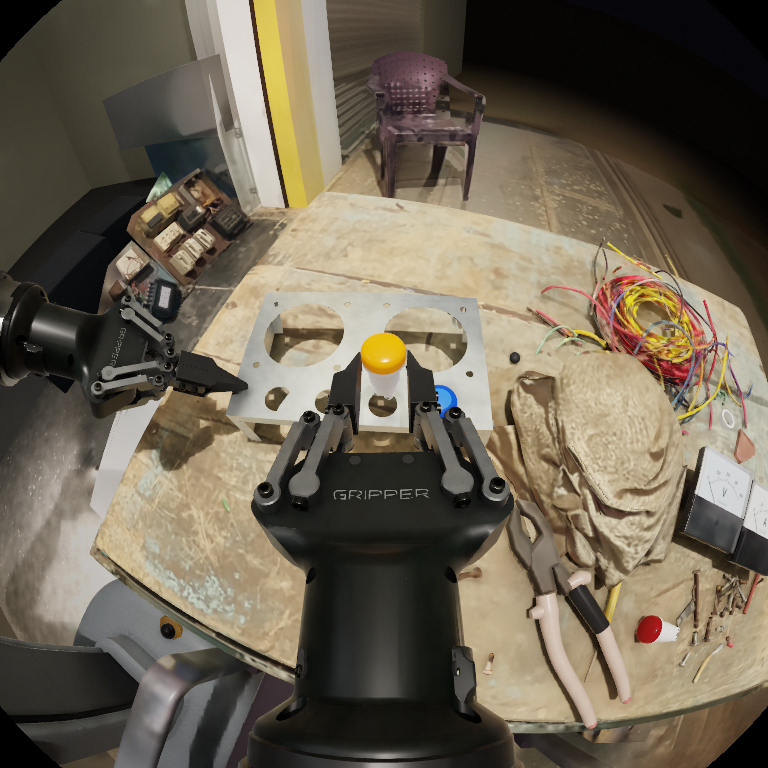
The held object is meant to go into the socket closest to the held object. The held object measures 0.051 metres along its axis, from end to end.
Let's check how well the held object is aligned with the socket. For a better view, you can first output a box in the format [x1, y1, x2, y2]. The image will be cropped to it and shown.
[340, 330, 450, 440]
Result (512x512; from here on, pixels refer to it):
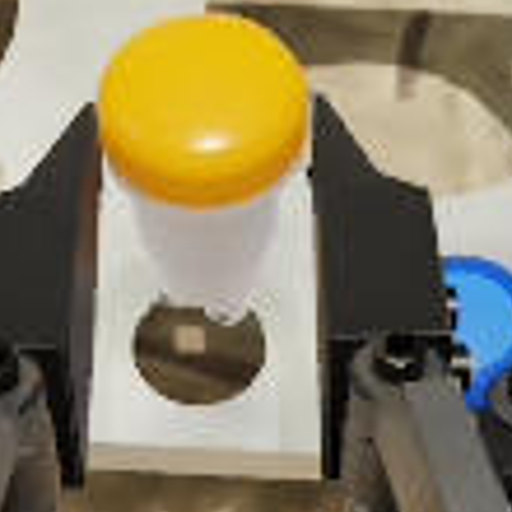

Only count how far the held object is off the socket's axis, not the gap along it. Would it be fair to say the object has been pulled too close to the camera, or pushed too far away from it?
pushed

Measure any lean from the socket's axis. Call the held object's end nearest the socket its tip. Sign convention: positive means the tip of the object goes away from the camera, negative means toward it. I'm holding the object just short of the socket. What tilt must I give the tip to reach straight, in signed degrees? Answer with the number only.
2.1

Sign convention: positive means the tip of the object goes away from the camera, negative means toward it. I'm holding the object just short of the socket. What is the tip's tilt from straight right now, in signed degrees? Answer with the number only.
-2.1

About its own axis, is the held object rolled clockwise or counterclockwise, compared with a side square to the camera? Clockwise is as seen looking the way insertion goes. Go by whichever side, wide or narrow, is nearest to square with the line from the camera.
Clockwise

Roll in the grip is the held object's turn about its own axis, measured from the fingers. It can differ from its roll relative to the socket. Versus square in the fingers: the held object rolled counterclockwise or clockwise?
Clockwise
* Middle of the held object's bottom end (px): (208, 287)
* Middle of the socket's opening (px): (199, 345)
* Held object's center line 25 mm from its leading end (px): (205, 192)
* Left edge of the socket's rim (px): (131, 346)
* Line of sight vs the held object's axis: 31.9°
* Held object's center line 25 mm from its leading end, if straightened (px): (207, 197)
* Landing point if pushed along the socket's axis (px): (209, 334)
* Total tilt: 2.2°
